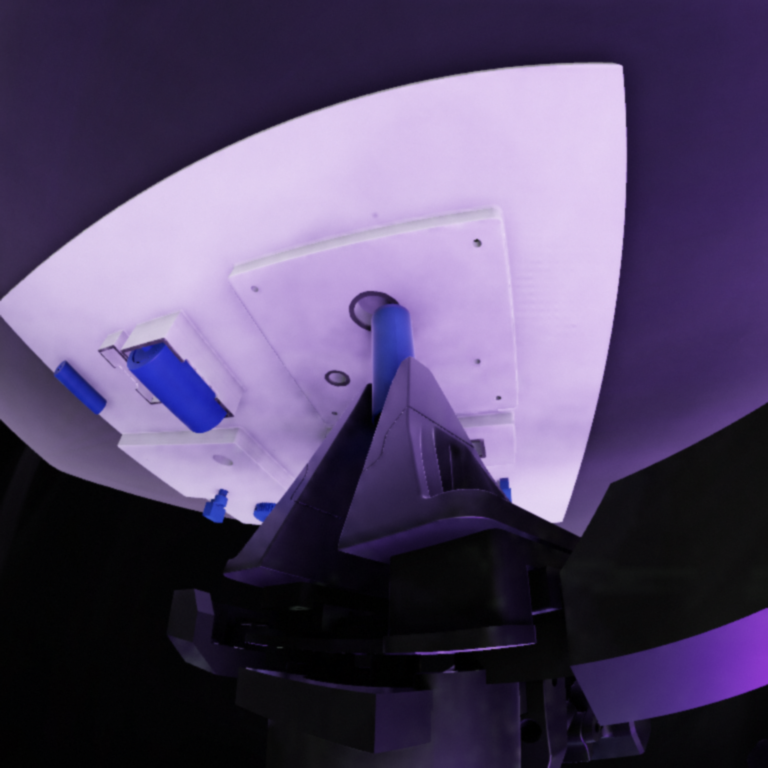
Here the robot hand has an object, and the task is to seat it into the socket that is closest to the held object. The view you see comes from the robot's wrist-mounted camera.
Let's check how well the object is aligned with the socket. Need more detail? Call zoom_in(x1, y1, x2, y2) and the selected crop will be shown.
zoom_in(330, 270, 460, 400)
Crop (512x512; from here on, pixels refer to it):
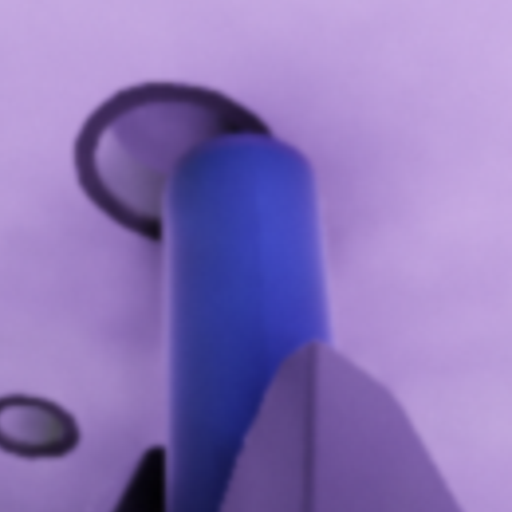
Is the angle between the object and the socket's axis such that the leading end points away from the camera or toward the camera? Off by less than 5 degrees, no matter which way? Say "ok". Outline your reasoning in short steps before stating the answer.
If it were straight, the object would be seen about 42° from end-on
It's seen about 41° from end-on
Its rear end leans 42 - 41 = 1° toward the camera, so its leading end points away from the camera
Final answer: ok
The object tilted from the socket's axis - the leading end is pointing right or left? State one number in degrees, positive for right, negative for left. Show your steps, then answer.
Leading end at [241, 189]
20 mm back along its center line: [250, 331]
If it were straight, that would be at [222, 332]
The difference has a component of 27.9 px right
At about 10.77 px/mm, that's 27.9 / 10.77 = 2.6 mm
Its rear end leans asin(2.6 / 20) = 7° that way, so its leading end points left
Final answer: -7
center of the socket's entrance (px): [177, 166]
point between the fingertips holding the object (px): [260, 412]
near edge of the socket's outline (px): [186, 102]
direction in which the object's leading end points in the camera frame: [-0.03, -0.78, 0.63]
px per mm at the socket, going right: 9.6
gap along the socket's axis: 3.3 mm
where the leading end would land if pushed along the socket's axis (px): [244, 169]
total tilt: 8 degrees
